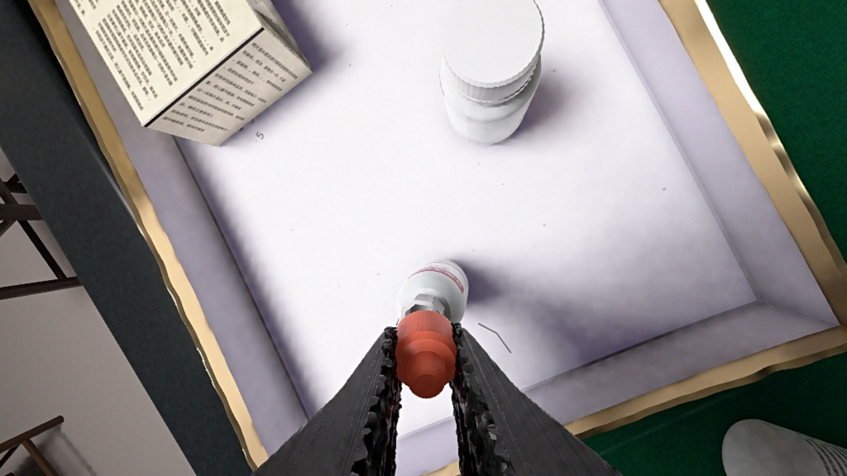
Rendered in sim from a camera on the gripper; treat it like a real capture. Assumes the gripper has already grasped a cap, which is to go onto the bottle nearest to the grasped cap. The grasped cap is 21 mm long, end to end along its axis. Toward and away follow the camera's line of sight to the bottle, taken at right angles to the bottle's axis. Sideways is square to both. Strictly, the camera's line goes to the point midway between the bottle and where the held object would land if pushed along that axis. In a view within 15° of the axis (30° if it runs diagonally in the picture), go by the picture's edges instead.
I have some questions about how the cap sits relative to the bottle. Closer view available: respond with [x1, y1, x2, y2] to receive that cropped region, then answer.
[370, 280, 510, 420]
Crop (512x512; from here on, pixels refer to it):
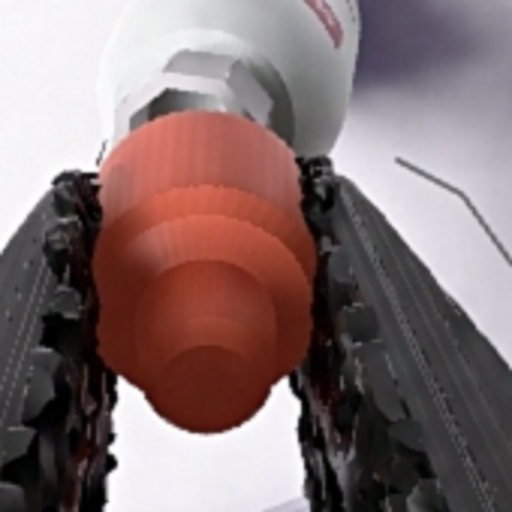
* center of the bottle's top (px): (185, 151)
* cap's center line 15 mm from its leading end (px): (205, 331)
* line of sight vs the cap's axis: 30°
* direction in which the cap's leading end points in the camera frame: [-0.02, -0.22, 0.98]
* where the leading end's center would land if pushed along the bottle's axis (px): (216, 179)

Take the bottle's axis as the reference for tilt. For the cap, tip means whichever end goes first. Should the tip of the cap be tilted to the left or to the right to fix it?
The tip should be tilted to the right.

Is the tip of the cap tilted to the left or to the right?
The tip is tilted to the left.

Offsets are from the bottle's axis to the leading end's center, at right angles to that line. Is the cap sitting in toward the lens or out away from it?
out

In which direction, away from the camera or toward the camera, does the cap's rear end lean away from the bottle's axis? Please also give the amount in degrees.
away, 4°

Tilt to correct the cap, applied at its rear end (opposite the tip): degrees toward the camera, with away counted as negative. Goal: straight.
4°
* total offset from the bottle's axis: 4 mm
